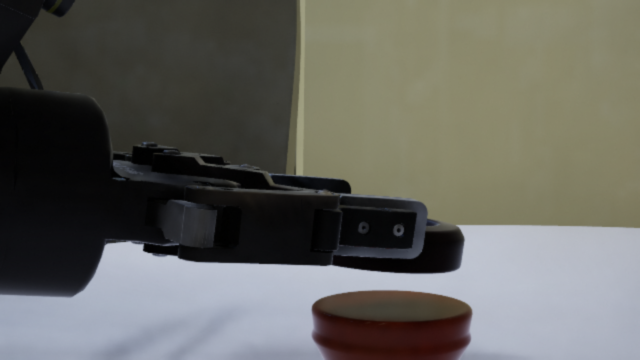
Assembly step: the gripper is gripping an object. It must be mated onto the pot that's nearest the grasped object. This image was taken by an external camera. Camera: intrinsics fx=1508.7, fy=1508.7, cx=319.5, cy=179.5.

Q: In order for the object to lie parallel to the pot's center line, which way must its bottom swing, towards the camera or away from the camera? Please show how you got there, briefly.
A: If it were straight, the object would be seen about 80° from end-on
It's seen about 82° from end-on
Its top leans 82 - 80 = 2° away from the camera, so its bottom points towards the camera
Answer: away
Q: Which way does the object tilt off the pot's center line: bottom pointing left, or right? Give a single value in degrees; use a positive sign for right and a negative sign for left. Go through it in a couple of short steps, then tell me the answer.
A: Bottom at (378, 261)
10 mm back along its center line: (380, 236)
If it were straight, that would be at (378, 236)
The difference has a component of 1.8 px right
At about 2.5 px/mm, that's 1.8 / 2.5 = 0.7 mm
Its top leans asin(0.7 / 10) = 4° that way, so its bottom points left
Answer: -4
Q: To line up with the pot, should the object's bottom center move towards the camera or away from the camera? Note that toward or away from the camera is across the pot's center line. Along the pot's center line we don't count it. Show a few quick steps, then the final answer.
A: Bottom at (378, 261), pot at (392, 305)
Gap along the axis ≈ 18.7 mm
Pushed straight on, it lands at (377, 306)
Its miss has a component of 2.0 px towards the camera
Scale that way ≈ 0.52 px/mm
Offset = 2.0 / 0.52 = 3.8 mm
Answer: away
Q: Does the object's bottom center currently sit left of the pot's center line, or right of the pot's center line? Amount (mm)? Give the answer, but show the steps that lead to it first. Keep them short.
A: Bottom at (378, 261), pot at (392, 305)
Gap along the axis ≈ 18.7 mm
Pushed straight on, it lands at (377, 306)
Its miss has a component of 14.3 px left
Scale that way ≈ 2.48 px/mm
Offset = 14.3 / 2.48 = 5.8 mm
Answer: left, 5.8 mm
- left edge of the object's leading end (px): (296, 253)
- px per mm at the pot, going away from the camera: 0.5
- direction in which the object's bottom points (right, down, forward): [-0.09, 0.99, 0.08]
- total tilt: 5°
